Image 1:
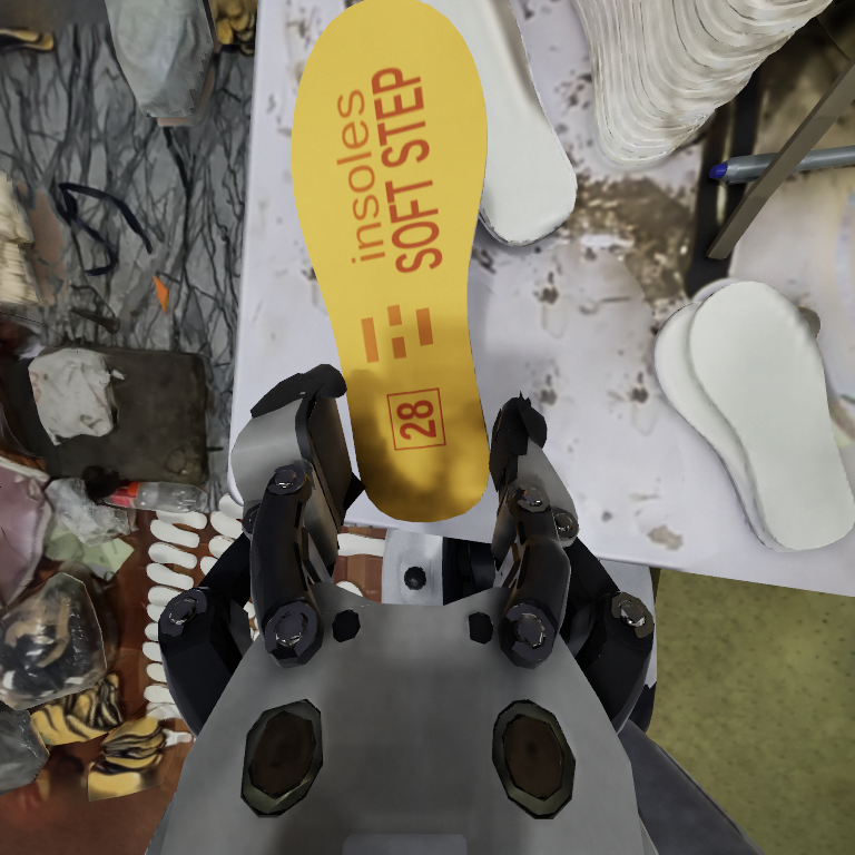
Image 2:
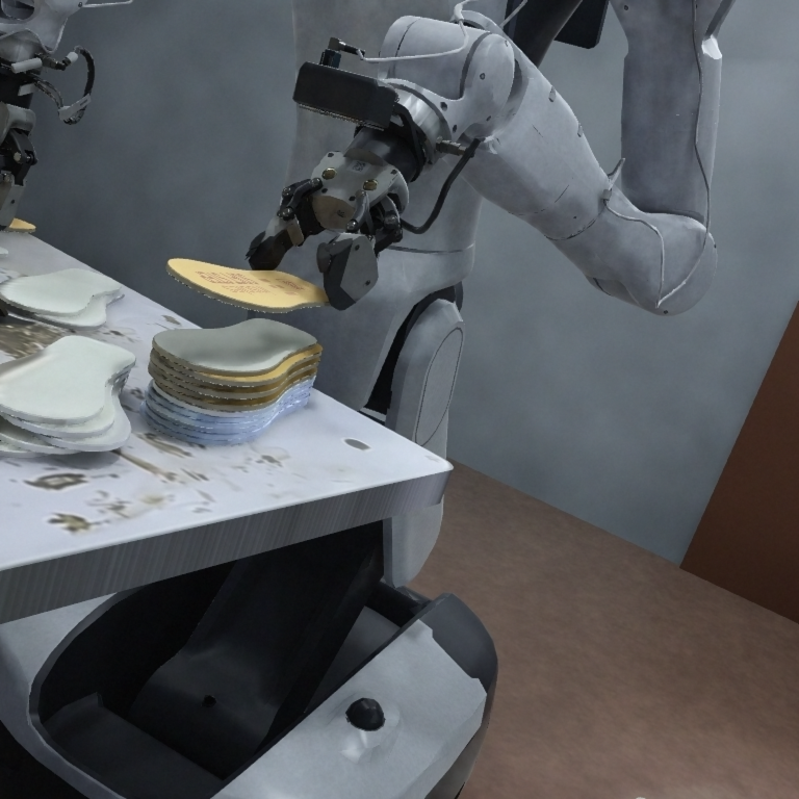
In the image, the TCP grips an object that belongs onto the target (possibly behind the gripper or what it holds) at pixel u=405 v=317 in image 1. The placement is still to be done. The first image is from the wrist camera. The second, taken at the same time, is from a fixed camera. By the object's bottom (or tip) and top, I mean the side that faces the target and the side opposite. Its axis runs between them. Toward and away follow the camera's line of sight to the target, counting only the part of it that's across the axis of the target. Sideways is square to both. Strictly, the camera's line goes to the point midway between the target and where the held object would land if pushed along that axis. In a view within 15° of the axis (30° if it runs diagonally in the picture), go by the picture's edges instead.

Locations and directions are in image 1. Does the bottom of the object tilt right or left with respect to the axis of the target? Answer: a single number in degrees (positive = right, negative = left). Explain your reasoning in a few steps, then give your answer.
Bottom at (393, 289)
10 mm back along its center line: (387, 282)
If it were straight, that would be at (389, 280)
The difference has a component of 2.6 px left
At about 2.68 px/mm, that's 2.6 / 2.68 = 1.0 mm
Its top leans asin(1.0 / 10) = 6° that way, so its bottom points right
So: 6
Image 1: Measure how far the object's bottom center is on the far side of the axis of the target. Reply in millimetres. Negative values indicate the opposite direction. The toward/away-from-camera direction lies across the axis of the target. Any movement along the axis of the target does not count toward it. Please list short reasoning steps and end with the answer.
Image 1: bottom at (393, 289), target at (405, 317)
Image 2: bottom at (263, 292), target at (249, 343)
Let g be the gap along the axis, d the offset away from image 1's camera, and s the offset to the right in image 1
s ≈ 0.9 mm
In image 1 it looks 11.4 mm out along the axis: 0.28 g + 0.96 d - 0.01 s = 11.4
In image 2 it looks 37.7 mm out along the axis: 0.97 g - 0.25 d + 0.02 s = 37.7
Solving: g = 39.0 mm, d = 0.5 mm
So: 0.5
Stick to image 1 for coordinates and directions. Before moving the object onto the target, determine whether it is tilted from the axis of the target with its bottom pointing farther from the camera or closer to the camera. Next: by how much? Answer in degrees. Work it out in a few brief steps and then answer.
Bottom at (393, 289)
10 mm back along its center line: (387, 282)
If it were straight, that would be at (389, 280)
The difference has a component of 0.7 px closer to the camera
At about 2.71 px/mm, that's 0.7 / 2.71 = 0.3 mm
Its top leans asin(0.3 / 10) = 2° that way, so its bottom points farther from the camera
So: farther, 2°
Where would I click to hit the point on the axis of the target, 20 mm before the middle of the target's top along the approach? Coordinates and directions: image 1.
(399, 305)
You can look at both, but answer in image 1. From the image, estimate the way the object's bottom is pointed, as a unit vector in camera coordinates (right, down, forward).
[0.14, -0.14, 0.98]
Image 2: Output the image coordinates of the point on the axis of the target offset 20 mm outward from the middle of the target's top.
(257, 317)
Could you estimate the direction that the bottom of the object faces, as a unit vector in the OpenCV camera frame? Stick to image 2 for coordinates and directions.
[-0.41, 0.89, 0.22]
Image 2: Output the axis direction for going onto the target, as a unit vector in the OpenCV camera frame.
[-0.32, 0.91, 0.26]
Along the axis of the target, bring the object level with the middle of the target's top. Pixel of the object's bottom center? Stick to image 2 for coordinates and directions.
(248, 342)
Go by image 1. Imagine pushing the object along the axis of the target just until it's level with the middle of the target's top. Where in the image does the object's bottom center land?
(406, 315)
